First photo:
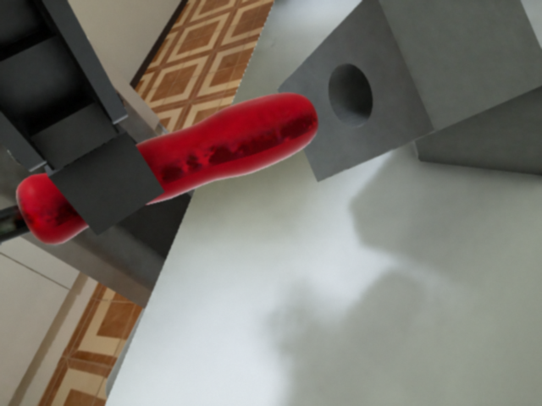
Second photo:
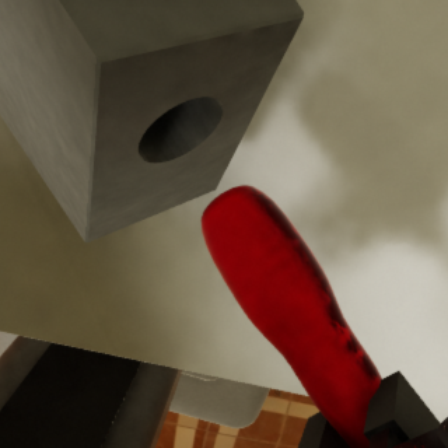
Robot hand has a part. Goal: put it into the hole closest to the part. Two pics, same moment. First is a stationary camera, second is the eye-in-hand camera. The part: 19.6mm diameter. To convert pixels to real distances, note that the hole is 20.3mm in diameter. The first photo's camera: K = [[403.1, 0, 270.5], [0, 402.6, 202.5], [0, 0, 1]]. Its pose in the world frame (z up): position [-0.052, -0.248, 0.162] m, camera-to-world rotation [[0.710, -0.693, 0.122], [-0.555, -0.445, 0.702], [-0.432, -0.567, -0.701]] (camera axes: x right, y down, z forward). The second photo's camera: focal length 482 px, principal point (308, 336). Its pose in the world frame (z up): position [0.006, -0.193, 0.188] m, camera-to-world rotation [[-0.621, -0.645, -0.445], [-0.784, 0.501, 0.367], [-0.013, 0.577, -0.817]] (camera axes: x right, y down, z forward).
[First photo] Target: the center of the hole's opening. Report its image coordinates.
(349, 96)
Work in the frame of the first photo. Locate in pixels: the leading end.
(309, 115)
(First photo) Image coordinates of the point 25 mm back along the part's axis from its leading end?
(238, 140)
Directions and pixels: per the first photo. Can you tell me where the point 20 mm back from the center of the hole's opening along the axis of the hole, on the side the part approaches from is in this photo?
(299, 113)
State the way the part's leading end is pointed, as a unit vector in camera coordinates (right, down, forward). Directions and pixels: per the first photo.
[0.83, -0.37, 0.41]
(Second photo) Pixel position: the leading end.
(222, 196)
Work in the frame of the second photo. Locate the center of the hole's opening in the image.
(181, 131)
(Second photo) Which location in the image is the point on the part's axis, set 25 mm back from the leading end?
(286, 293)
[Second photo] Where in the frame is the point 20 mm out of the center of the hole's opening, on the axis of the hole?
(234, 212)
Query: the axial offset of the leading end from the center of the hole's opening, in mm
15.2
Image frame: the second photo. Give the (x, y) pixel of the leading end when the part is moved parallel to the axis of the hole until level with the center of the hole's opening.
(183, 137)
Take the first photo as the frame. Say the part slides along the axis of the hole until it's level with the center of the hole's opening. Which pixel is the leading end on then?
(346, 102)
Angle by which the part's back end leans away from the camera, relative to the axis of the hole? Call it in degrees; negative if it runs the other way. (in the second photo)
1
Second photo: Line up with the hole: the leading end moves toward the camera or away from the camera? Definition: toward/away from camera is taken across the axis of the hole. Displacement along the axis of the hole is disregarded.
toward
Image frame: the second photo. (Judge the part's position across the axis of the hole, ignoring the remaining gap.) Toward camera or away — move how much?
2.7 mm toward the camera.
